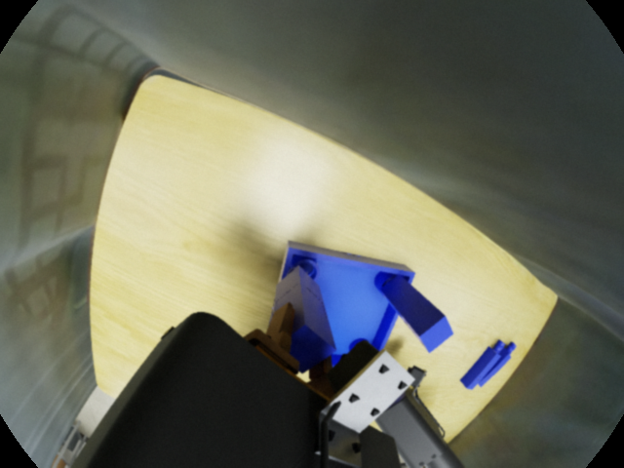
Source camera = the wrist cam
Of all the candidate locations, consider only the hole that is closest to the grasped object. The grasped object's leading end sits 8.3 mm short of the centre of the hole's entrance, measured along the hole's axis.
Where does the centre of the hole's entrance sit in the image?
[305, 272]
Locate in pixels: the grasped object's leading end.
[297, 275]
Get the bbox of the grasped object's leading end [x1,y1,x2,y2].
[287, 266, 306, 284]
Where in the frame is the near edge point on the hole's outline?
[303, 262]
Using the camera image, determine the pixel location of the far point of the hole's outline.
[307, 282]
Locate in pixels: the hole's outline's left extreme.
[294, 275]
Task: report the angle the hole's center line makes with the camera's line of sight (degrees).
23 deg
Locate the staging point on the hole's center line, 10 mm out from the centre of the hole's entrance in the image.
[306, 276]
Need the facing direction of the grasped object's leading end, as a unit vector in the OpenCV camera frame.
[-0.09, -0.23, 0.97]
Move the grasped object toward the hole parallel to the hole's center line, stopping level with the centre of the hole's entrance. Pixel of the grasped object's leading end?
[296, 272]
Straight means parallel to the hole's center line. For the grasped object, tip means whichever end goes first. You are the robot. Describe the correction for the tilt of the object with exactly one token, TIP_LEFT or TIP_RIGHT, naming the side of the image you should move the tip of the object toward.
TIP_LEFT
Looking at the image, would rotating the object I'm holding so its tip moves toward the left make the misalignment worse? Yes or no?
No
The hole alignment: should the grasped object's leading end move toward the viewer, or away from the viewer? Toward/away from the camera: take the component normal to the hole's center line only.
away
